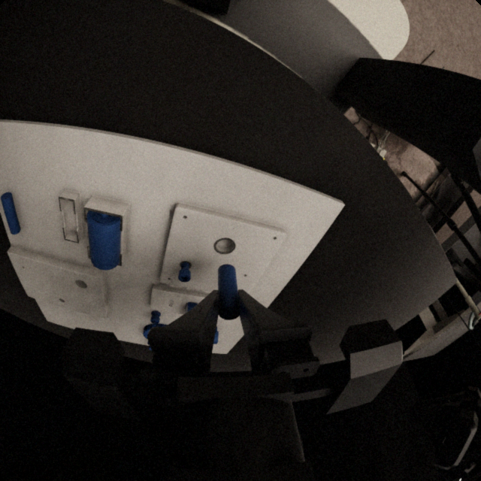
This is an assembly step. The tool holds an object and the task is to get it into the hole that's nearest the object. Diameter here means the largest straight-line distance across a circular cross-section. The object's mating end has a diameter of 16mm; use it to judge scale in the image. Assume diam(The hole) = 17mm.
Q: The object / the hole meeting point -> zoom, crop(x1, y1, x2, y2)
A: crop(170, 220, 300, 350)
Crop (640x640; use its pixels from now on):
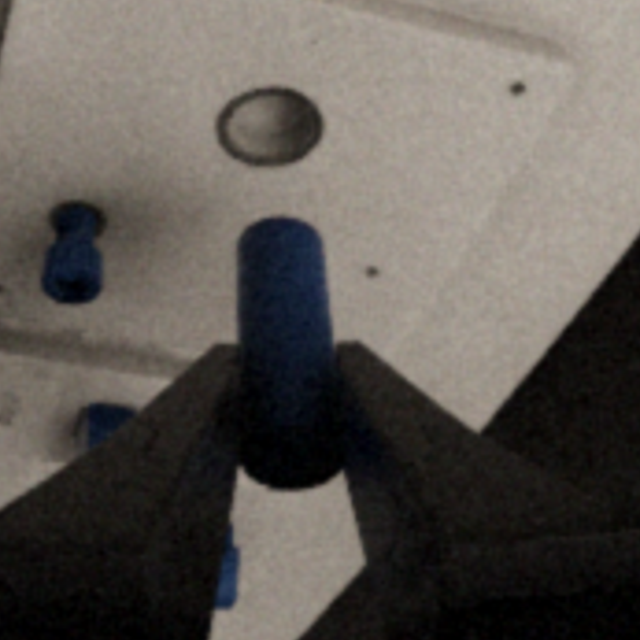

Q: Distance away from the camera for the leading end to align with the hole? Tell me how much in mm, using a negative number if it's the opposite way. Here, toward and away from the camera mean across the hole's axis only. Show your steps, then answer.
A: Leading end at (279,248), hole at (269,128)
Gap along the axis ≈ 32.5 mm
Pushed straight in, it lands at (270,126)
Its miss has a component of 1.2 px towards the camera
Scale that way ≈ 3.62 px/mm
Offset = 1.2 / 3.62 = 0.3 mm
Answer: 0.3

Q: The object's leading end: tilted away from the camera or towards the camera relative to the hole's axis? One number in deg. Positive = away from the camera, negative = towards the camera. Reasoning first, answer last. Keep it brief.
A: If it were straight, the object would be seen about 49° from end-on
It's seen about 41° from end-on
Its rear end leans 49 - 41 = 8° towards the camera, so its leading end points away from the camera
Answer: 8

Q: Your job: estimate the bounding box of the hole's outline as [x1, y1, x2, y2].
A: [227, 96, 311, 158]

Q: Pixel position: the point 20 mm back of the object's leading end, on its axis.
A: (283,325)

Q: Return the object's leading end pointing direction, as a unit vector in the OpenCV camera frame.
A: [-0.08, -0.55, 0.83]

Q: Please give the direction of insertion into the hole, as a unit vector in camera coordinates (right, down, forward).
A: [-0.10, -0.66, 0.74]

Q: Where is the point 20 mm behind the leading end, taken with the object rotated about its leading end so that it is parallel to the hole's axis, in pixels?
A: (287,336)
